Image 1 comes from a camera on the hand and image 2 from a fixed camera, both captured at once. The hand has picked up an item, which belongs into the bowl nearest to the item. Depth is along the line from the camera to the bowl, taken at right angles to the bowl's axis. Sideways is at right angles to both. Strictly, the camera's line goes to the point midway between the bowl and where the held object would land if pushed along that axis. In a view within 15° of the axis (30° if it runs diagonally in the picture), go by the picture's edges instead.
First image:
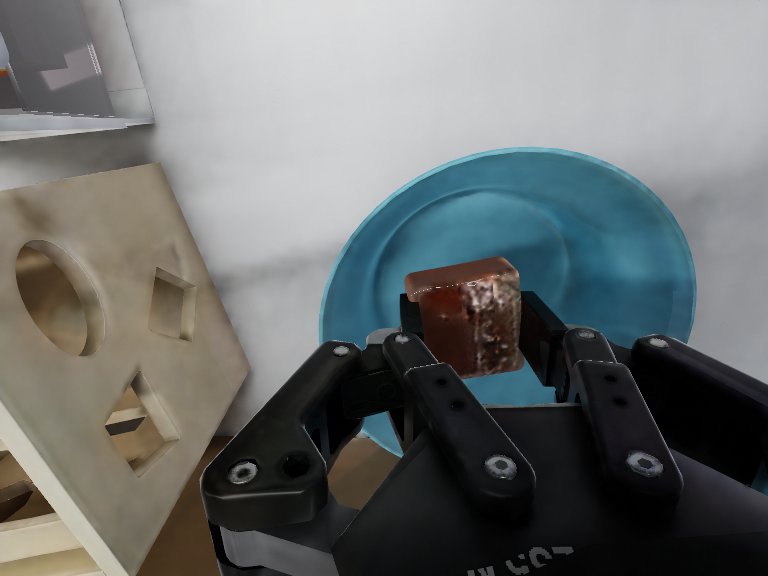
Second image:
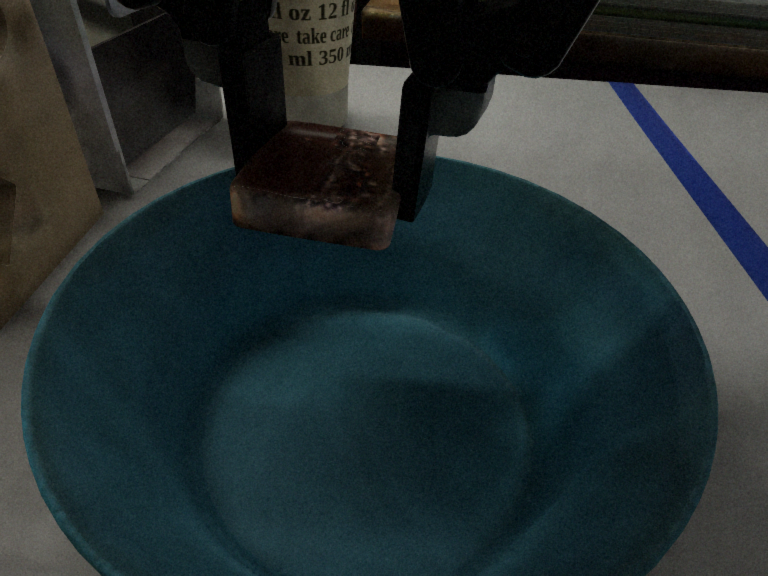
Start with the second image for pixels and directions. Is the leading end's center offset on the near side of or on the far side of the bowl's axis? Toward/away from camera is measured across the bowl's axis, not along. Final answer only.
far side
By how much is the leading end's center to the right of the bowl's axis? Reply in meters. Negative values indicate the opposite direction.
-0.0154
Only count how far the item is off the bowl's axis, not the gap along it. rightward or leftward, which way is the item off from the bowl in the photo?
leftward
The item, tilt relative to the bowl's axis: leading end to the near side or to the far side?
near side
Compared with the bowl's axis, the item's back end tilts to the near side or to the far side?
far side
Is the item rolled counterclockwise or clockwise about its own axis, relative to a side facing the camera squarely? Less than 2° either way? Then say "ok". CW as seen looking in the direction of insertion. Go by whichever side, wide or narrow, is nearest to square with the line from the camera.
clockwise
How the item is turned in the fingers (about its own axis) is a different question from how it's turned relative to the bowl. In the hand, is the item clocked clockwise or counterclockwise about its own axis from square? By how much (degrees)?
9° counterclockwise
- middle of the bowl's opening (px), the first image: [502, 339]
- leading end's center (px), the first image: [458, 313]
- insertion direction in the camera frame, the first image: [0.01, -0.38, 0.92]
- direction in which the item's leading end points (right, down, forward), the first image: [0.01, -0.32, 0.95]
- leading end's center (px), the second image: [327, 201]
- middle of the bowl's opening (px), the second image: [378, 296]
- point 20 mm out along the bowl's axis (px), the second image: [382, 239]
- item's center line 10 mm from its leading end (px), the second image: [327, 171]
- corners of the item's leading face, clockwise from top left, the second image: [280, 160], [408, 178], [388, 254], [227, 230]
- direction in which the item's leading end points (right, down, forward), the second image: [-0.08, 0.79, 0.61]
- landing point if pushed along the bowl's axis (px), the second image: [328, 237]
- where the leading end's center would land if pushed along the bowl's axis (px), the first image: [454, 301]
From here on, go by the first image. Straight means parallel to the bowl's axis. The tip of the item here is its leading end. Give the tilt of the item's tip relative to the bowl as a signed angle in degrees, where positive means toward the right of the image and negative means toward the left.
-2°
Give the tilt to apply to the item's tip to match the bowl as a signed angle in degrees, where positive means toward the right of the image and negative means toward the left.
+2°
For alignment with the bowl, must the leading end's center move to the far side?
yes
